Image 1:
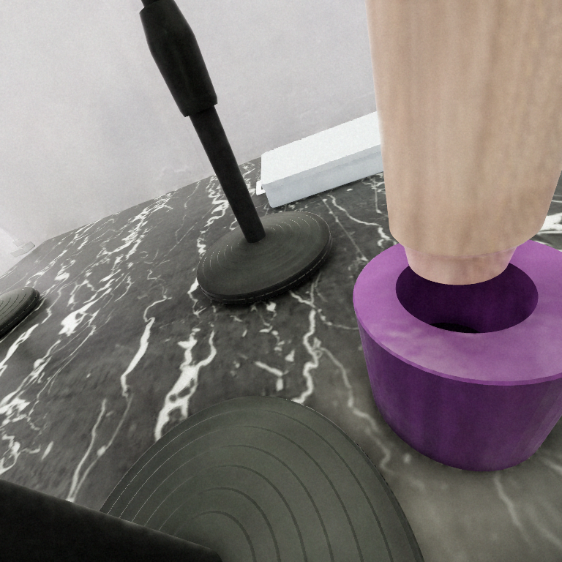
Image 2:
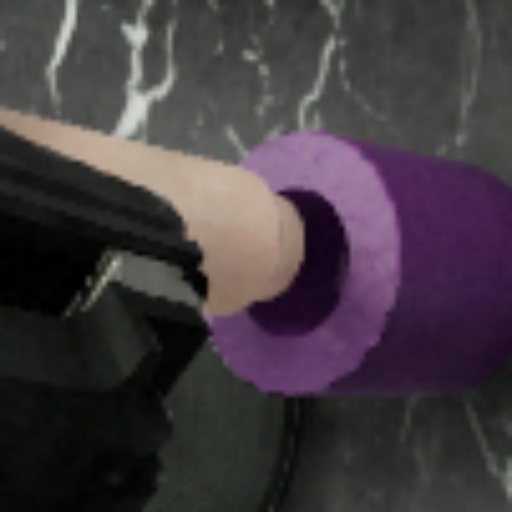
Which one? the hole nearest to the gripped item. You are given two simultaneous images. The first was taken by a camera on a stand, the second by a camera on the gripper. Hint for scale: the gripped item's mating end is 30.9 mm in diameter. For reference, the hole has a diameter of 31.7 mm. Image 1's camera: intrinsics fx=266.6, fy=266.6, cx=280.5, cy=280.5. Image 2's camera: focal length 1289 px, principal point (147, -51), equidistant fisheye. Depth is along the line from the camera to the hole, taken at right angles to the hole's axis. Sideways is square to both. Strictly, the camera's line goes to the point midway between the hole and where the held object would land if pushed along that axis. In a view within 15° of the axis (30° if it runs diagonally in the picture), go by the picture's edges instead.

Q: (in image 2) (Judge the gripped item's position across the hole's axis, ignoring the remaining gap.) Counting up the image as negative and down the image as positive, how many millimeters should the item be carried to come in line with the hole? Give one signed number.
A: +3 mm

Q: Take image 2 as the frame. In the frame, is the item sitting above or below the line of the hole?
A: Above

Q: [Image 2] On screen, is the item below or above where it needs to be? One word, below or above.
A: above
